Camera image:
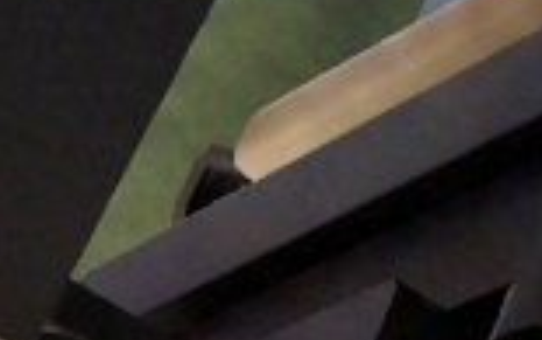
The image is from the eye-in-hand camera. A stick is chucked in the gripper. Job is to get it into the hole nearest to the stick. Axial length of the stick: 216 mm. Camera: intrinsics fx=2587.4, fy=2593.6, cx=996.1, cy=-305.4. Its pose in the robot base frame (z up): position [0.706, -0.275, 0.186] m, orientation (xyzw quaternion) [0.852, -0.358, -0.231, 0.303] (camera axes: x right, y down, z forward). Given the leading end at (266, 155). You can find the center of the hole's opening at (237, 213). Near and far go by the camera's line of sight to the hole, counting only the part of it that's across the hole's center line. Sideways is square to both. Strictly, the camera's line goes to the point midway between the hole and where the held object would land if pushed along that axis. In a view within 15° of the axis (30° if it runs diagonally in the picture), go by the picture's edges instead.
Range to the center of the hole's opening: 24.0 cm
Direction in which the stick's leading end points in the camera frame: [-0.67, 0.38, 0.64]
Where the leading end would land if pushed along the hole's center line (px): (242, 174)
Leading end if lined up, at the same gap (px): (262, 194)
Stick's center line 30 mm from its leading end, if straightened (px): (440, 19)
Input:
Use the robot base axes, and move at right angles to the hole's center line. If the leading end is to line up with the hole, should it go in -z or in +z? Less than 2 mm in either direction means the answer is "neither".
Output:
+z
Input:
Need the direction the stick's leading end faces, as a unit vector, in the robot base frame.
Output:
[-0.99, 0.07, -0.07]
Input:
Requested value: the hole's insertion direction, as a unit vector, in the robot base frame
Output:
[-1.00, 0.00, 0.00]
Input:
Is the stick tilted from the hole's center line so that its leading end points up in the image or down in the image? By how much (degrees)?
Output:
Up, 5°
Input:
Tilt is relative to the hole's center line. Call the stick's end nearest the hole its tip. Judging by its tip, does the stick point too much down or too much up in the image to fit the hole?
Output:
up
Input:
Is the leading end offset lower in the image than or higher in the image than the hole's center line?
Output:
Higher
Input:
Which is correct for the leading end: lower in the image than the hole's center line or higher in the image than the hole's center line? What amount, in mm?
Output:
Higher, 2.4 mm
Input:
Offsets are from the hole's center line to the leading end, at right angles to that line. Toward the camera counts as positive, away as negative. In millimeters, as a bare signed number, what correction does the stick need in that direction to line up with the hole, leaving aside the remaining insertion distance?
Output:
2.8
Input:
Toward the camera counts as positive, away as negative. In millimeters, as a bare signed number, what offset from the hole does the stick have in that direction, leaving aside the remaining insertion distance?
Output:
-2.8
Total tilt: 6°
